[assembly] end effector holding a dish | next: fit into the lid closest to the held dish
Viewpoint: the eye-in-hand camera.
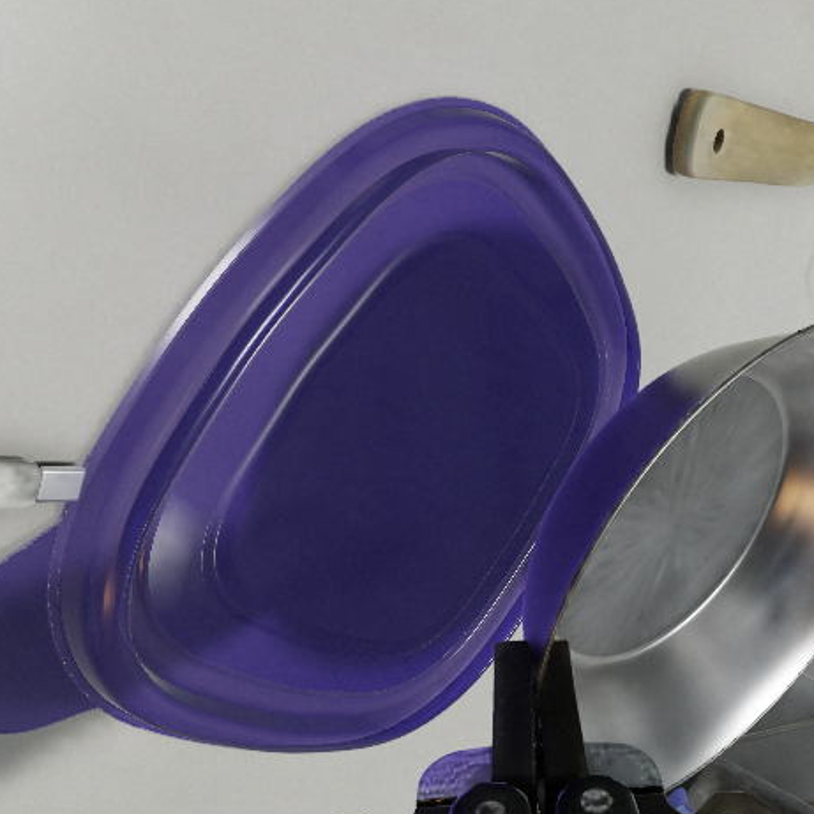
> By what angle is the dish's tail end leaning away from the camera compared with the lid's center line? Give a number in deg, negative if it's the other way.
-10
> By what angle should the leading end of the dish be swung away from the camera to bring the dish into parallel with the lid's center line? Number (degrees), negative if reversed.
-10
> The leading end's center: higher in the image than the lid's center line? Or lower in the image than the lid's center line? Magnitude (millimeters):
Higher, 17.6 mm
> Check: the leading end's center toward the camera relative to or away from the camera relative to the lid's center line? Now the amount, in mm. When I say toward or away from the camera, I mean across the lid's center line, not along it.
Away, 12.6 mm
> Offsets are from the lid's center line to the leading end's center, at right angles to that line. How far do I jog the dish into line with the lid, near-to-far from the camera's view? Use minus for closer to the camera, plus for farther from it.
-12.6 mm
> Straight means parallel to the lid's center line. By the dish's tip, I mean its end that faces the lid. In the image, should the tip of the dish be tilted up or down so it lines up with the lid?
down
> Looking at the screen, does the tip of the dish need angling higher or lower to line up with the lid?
Lower
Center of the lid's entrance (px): (463, 481)
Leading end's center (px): (672, 519)
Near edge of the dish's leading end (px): (576, 451)
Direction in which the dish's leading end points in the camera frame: [-0.63, -0.45, 0.63]
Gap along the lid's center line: 54.5 mm
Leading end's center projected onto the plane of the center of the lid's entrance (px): (515, 439)
